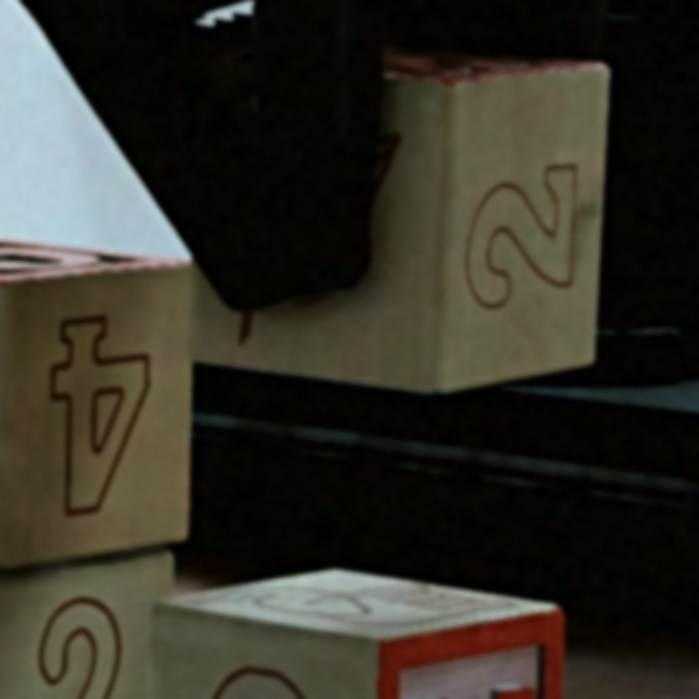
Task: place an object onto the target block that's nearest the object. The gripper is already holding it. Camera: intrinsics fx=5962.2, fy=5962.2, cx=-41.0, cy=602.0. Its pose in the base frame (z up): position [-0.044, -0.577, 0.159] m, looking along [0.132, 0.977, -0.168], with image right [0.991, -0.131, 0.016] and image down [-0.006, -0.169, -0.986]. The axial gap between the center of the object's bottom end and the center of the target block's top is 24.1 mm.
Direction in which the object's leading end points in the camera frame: [-0.03, 0.98, 0.18]
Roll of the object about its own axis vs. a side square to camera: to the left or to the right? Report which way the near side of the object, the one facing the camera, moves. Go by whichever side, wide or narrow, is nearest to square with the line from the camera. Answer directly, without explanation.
Left
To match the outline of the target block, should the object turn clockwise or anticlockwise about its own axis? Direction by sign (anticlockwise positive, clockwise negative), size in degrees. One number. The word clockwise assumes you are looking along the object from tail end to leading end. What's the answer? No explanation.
-7
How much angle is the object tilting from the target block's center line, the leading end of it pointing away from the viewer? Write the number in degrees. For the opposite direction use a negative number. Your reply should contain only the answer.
1
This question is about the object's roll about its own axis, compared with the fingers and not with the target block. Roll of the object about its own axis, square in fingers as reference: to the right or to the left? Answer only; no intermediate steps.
Right
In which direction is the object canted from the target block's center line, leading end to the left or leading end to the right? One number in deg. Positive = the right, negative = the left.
-1
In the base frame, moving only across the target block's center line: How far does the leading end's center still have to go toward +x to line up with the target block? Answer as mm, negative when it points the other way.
-2
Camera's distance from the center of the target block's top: 59.5 cm
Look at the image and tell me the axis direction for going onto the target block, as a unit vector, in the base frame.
[0.00, 0.00, -1.00]
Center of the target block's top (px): (358,601)
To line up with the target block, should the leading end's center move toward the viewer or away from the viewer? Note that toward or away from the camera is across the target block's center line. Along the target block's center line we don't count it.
Away
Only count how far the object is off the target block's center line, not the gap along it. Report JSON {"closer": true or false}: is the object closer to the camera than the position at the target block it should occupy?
{"closer": true}
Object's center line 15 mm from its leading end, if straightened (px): (395,212)
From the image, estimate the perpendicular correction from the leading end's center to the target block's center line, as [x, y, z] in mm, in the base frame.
[-2.1, 2.3, 0.0]
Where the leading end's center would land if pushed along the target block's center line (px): (384,605)
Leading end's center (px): (390,363)
